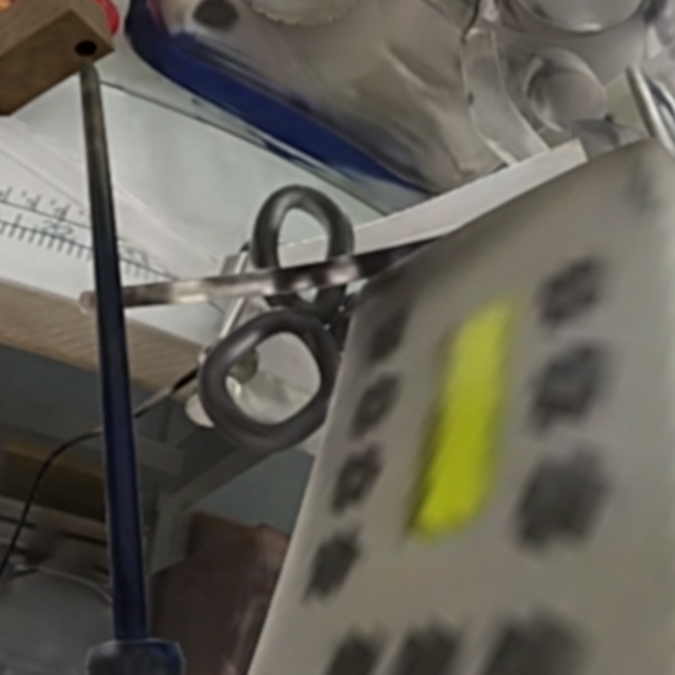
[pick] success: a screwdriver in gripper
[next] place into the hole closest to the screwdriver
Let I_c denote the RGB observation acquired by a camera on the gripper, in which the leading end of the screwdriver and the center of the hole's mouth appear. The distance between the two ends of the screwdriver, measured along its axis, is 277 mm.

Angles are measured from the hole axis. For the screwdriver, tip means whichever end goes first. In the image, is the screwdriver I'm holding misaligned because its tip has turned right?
Yes

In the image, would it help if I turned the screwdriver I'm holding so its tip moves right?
No

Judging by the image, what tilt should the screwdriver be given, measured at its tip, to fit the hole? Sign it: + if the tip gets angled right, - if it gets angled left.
-3°

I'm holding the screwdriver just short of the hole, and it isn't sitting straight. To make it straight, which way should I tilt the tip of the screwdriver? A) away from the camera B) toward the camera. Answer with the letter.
B

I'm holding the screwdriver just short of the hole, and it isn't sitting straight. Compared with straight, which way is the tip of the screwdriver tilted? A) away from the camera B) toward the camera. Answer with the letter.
A

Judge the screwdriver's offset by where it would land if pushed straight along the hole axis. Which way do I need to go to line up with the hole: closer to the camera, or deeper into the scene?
Closer to the camera.
